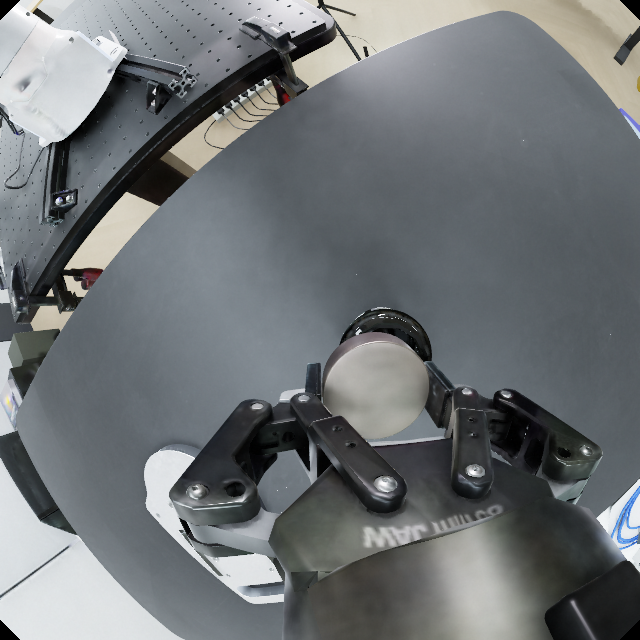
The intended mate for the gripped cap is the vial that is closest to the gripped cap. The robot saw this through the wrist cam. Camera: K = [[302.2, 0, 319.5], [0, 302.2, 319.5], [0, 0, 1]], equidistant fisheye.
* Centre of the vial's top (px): (387, 365)
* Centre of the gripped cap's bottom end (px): (372, 379)
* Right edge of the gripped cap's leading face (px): (419, 377)
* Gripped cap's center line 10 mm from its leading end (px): (375, 387)
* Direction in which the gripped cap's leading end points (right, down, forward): [-0.01, -0.21, 0.98]
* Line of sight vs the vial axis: 12.0°
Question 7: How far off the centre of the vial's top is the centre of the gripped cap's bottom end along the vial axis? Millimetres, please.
Unclear from nearly end-on: about 0 to 19 mm. A look from the side would settle it.
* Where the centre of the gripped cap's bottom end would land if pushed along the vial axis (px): (372, 375)
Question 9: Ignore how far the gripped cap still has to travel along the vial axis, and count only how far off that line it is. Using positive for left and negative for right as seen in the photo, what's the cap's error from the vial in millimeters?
+8.7 mm
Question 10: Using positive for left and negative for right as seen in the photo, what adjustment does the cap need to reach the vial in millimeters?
-8.7 mm
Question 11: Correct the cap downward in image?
No
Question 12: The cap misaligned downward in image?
Yes
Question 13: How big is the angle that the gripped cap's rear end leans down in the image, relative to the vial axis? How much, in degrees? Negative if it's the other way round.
9.3
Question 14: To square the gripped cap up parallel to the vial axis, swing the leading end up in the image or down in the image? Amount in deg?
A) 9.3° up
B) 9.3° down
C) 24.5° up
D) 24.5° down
B
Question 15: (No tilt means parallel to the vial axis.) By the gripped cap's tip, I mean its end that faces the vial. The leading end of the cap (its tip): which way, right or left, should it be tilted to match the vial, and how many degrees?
Right, 9.8°
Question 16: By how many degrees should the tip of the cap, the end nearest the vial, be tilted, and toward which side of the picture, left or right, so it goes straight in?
9.8° to the right
